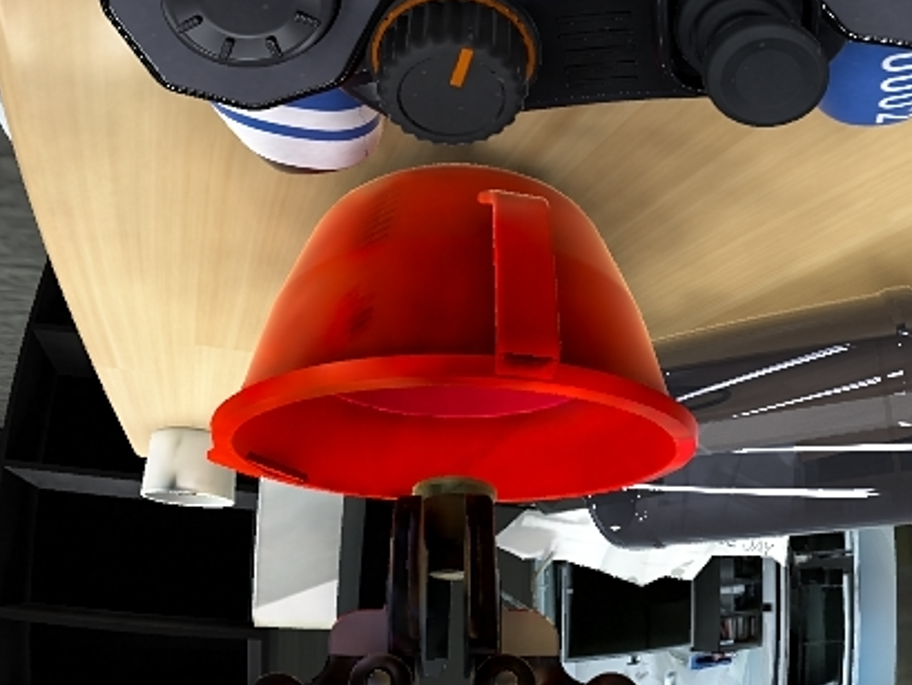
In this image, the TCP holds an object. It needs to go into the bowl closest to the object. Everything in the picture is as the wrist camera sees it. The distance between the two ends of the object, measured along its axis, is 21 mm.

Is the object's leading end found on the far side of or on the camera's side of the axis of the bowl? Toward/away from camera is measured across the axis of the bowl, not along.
camera's side

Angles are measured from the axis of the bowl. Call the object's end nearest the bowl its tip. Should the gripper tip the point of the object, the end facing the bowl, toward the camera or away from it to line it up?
Toward the camera

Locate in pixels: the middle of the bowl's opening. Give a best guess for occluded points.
[453, 465]

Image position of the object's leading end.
[454, 492]

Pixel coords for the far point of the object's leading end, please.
[454, 506]

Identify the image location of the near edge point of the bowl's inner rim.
[454, 387]

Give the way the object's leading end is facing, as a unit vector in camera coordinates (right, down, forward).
[0.03, -0.93, 0.37]

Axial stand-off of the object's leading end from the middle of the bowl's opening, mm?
13.8 mm

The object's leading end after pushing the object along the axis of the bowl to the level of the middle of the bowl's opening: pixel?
[455, 438]

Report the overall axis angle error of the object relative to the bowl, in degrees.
11°
